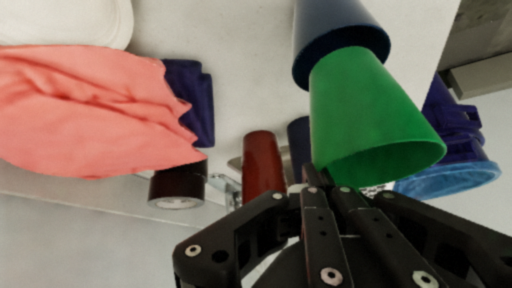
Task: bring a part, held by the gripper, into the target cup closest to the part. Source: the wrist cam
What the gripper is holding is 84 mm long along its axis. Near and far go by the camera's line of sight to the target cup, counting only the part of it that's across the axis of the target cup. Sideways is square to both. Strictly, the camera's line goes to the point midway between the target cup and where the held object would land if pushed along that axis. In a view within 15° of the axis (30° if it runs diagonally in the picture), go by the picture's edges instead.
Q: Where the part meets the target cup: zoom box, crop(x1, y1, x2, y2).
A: crop(200, 0, 460, 260)
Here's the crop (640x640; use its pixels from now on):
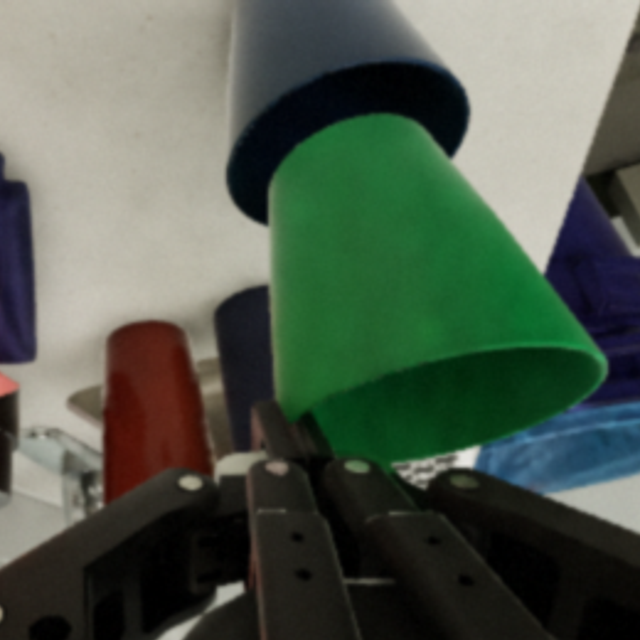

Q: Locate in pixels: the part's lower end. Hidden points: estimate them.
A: (347, 178)

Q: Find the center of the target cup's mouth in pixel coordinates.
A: (342, 159)

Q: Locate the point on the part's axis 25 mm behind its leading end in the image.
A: (368, 239)

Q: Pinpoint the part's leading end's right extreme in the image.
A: (432, 144)

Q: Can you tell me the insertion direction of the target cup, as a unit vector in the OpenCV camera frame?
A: [-0.07, -0.89, 0.45]

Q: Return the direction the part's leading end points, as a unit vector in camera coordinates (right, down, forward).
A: [-0.10, -0.88, 0.47]

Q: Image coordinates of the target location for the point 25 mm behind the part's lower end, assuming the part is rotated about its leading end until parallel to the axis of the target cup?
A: (365, 241)

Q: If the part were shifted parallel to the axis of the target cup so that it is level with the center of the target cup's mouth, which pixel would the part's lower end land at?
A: (337, 145)

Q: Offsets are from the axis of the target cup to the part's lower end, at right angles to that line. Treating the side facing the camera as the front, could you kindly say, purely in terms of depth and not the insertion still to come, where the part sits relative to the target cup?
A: In front of it

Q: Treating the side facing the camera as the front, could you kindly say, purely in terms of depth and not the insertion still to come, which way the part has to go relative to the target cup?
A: Toward the back

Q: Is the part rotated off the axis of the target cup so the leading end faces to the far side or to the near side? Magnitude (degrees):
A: 0°

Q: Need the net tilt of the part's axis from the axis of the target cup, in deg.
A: 2
